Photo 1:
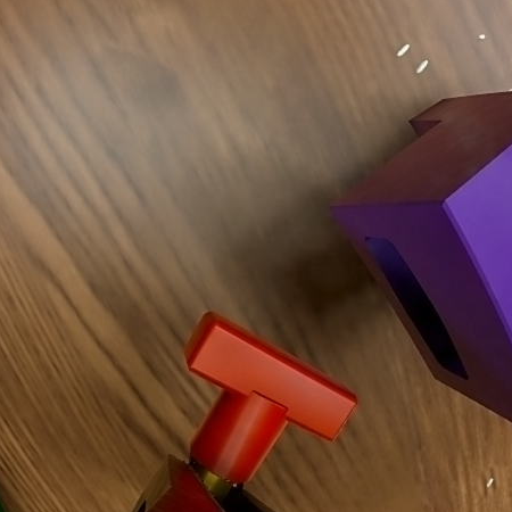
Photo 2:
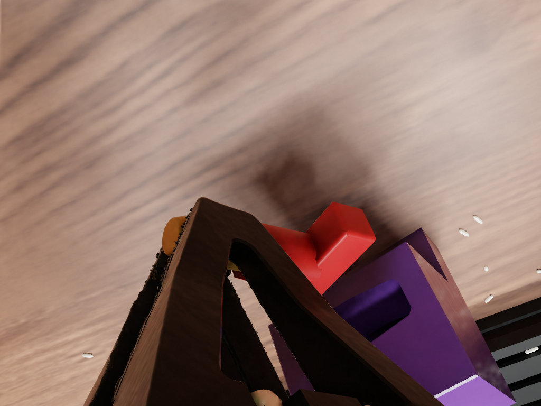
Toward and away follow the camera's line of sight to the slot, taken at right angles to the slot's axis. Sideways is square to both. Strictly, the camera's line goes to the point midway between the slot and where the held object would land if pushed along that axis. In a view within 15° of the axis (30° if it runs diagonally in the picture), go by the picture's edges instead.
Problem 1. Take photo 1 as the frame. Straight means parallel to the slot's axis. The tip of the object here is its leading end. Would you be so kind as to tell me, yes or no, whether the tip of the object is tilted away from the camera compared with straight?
No
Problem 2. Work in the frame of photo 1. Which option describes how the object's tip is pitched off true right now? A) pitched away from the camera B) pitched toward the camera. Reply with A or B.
B
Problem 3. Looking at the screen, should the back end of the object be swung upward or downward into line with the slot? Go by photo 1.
upward
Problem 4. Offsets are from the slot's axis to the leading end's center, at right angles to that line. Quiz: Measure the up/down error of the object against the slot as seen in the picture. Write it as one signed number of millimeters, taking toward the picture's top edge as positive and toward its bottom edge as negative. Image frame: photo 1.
+11 mm
